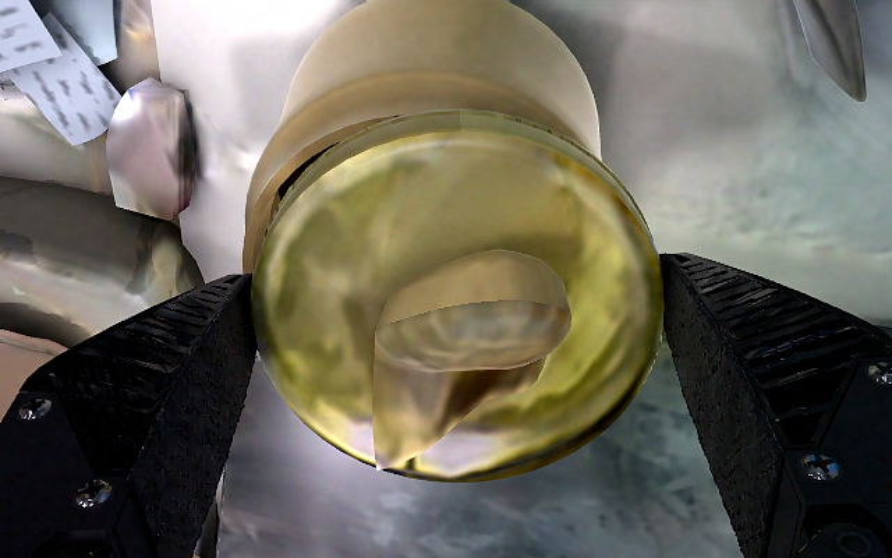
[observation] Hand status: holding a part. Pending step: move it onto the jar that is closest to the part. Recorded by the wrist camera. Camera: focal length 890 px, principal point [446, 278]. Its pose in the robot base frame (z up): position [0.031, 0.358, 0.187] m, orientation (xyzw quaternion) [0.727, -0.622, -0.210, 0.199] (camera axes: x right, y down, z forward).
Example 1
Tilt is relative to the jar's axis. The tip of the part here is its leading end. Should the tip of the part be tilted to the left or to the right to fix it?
The tip should be tilted to the right.
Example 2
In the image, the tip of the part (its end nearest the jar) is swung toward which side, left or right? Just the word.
left
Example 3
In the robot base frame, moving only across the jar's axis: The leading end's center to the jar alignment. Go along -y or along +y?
+y
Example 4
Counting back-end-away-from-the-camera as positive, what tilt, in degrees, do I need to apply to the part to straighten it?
5 degrees
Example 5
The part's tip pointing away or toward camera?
away
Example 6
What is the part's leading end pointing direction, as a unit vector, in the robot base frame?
[-0.08, 0.04, -1.00]
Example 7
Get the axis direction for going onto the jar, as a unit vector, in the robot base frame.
[0.00, 0.00, -1.00]
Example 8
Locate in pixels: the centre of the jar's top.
[424, 285]
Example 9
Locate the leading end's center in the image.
[457, 301]
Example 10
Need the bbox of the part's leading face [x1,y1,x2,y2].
[257, 109, 659, 455]
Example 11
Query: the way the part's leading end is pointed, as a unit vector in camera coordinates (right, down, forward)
[0.01, -0.49, 0.87]
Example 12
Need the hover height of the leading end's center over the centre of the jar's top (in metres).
0.0045 m
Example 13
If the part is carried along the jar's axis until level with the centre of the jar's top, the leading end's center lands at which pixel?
[458, 289]
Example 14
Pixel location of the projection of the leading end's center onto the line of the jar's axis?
[422, 297]
